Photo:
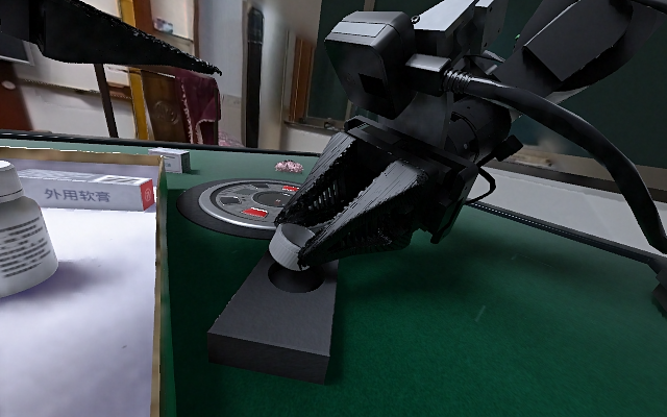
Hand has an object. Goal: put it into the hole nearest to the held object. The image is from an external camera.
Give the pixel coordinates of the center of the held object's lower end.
[290, 254]
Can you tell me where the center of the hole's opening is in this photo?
[297, 272]
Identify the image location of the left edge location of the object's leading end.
[268, 245]
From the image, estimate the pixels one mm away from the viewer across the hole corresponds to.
1.0
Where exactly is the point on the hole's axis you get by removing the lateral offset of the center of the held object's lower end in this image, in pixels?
[298, 262]
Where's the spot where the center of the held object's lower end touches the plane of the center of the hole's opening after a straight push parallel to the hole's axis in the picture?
[289, 264]
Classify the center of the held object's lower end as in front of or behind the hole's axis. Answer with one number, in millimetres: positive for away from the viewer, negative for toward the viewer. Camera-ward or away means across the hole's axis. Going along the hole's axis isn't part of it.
8.0
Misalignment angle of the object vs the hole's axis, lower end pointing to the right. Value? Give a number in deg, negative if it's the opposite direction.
-21
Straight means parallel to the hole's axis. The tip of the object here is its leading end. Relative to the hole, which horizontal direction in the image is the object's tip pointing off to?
Left
